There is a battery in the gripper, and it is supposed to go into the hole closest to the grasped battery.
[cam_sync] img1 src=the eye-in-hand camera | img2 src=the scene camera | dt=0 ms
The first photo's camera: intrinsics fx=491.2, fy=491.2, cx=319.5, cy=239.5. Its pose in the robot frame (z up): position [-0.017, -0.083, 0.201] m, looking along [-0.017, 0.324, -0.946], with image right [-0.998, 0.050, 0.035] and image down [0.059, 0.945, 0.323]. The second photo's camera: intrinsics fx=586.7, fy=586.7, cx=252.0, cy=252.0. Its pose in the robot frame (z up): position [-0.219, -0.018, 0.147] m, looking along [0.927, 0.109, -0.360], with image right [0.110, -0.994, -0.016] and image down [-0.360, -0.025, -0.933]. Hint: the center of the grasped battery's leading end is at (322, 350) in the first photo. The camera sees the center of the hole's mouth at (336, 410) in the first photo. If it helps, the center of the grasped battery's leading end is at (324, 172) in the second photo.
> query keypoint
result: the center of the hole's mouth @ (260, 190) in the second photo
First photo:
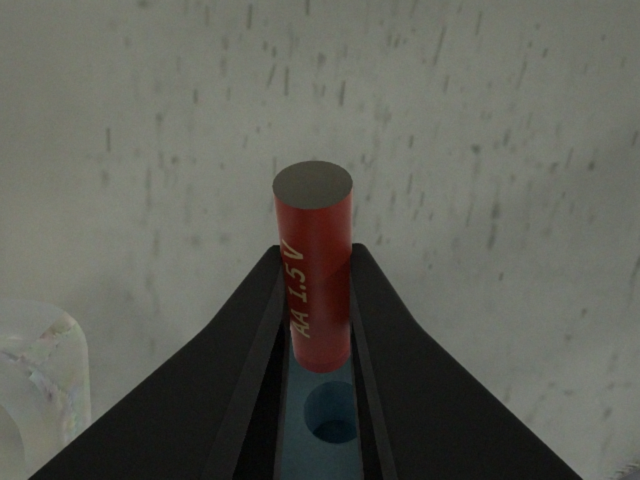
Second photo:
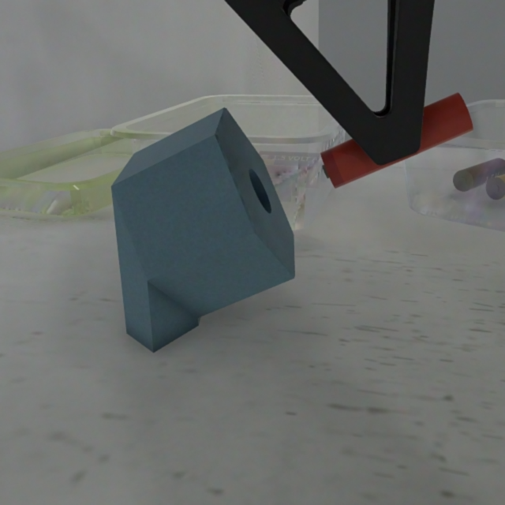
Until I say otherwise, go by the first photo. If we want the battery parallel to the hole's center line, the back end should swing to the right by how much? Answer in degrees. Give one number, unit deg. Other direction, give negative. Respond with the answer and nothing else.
+0.4
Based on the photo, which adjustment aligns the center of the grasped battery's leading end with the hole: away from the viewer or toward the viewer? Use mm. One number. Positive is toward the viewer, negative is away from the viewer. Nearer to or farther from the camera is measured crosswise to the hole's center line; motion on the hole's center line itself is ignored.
+4.0
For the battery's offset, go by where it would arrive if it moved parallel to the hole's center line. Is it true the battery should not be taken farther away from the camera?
Yes
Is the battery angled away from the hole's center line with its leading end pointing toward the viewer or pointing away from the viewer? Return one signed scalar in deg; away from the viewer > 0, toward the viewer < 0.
-1.3
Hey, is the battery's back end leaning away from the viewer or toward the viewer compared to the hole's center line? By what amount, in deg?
1.3 degrees away
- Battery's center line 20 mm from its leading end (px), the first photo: (319, 296)
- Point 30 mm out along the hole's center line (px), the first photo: (335, 347)
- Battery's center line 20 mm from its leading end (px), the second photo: (379, 148)
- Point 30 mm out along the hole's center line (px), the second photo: (339, 154)
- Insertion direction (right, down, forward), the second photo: [-0.89, 0.38, 0.25]
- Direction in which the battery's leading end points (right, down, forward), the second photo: [-0.90, 0.37, 0.24]
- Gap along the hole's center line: 22.8 mm
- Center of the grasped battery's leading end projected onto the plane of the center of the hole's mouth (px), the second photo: (266, 198)
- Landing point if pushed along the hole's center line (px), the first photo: (324, 397)
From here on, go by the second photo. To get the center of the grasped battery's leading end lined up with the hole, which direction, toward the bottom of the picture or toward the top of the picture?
Up
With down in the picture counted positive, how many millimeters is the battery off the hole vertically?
3.4 mm
